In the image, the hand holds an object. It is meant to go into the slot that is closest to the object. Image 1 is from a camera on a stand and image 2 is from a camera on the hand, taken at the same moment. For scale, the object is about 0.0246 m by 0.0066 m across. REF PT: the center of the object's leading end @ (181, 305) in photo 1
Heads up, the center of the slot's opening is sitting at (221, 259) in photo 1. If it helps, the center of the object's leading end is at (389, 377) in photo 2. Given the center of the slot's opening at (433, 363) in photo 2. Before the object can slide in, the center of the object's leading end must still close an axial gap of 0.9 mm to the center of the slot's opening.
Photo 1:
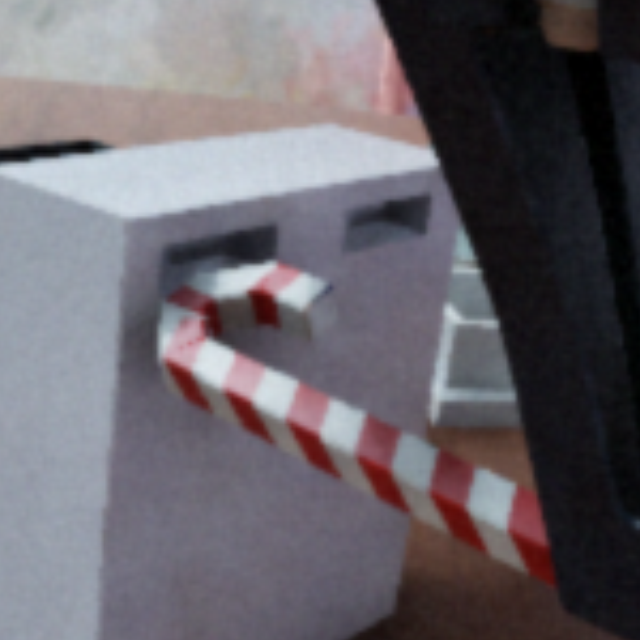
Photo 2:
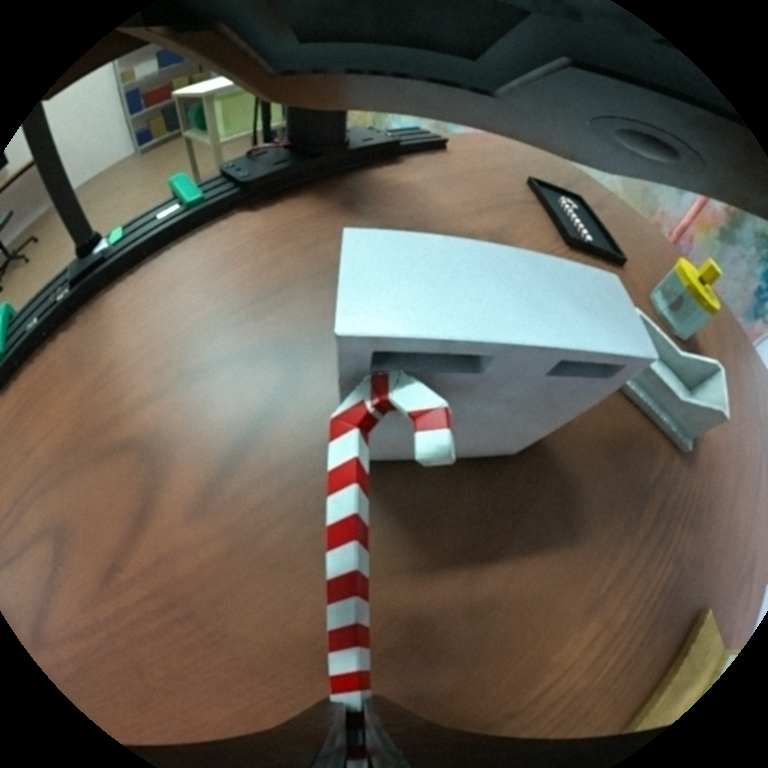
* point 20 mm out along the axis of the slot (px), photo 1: (327, 297)
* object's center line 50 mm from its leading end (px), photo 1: (468, 437)
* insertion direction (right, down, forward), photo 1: [-0.73, -0.28, 0.62]
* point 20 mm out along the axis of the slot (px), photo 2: (444, 458)
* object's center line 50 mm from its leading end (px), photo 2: (392, 620)
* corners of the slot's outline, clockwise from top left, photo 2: (372, 350), (496, 355), (482, 373), (369, 370)
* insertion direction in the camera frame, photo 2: [-0.03, -0.89, 0.45]
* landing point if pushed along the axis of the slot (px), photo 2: (388, 374)
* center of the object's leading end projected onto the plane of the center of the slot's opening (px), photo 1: (177, 303)
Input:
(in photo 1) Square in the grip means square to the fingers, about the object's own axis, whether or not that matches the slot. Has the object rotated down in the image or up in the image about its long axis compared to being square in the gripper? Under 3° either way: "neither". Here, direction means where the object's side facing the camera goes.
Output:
down
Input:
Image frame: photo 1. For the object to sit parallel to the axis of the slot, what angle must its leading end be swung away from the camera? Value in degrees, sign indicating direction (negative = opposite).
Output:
0
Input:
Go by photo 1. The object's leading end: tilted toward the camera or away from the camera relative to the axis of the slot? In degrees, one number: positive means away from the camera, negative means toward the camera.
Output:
0
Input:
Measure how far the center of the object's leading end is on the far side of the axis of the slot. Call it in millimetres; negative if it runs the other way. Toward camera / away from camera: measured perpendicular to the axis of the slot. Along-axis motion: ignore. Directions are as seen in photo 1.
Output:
-5.9
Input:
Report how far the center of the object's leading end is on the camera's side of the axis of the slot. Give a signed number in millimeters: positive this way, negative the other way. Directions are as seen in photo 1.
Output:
+5.9
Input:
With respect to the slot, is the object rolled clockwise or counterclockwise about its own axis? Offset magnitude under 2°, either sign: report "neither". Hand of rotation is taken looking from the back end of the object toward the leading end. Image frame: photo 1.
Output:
counterclockwise
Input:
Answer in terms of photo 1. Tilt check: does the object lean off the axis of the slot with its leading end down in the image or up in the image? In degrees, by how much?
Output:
up, 3°
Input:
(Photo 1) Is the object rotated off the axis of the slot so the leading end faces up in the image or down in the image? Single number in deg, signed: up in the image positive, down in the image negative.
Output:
+3
